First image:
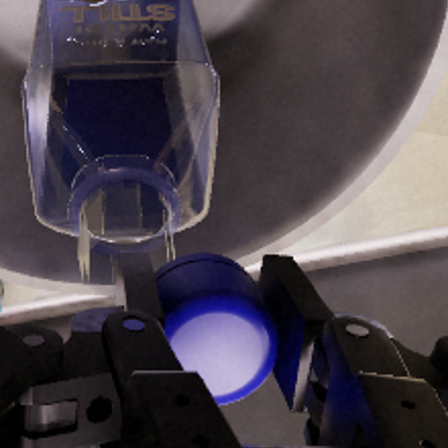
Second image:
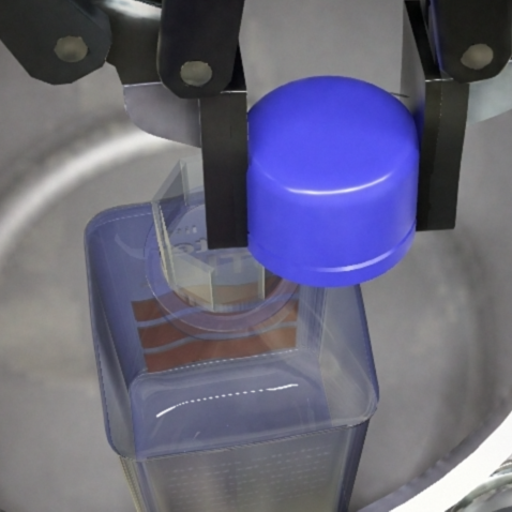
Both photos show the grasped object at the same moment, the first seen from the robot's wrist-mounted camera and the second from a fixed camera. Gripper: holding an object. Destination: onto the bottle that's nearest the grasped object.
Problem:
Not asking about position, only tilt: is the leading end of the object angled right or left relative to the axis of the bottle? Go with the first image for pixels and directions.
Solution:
Left

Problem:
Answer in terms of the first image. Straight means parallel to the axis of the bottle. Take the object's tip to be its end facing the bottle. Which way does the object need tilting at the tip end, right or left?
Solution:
Right

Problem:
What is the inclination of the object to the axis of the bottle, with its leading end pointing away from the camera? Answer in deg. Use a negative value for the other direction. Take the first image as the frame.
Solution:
18

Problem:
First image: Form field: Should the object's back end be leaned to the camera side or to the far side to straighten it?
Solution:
The back end should be leaned 18° to the far side.

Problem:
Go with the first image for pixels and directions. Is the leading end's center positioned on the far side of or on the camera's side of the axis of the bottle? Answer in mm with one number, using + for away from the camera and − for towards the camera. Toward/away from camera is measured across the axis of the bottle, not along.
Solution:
11
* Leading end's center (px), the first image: [199, 309]
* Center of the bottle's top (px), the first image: [127, 265]
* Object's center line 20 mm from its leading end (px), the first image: [212, 349]
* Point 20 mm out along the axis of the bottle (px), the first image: [130, 322]
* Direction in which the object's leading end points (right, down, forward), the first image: [-0.03, -0.37, 0.93]
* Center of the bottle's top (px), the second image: [221, 209]
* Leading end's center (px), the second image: [328, 219]
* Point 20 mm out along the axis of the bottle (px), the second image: [218, 159]
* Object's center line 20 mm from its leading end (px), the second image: [329, 138]
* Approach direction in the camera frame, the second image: [-0.02, 0.43, 0.90]
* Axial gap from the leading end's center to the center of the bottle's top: 8 mm
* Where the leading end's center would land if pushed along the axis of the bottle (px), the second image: [326, 237]
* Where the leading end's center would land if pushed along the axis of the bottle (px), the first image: [195, 288]

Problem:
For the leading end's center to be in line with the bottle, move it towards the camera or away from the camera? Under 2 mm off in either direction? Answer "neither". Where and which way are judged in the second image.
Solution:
Away

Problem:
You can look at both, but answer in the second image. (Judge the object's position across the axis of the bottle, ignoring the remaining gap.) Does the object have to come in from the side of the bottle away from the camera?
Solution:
No
